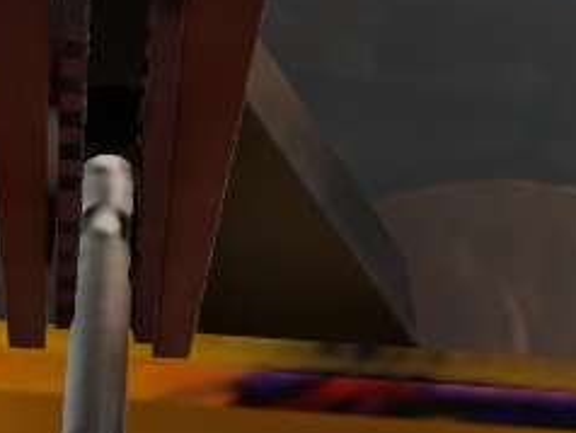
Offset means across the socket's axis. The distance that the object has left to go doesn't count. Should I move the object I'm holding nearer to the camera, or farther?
I should move it nearer.
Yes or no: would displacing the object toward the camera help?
Yes
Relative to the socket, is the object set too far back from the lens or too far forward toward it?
Too far back from the lens, 4.2 mm.
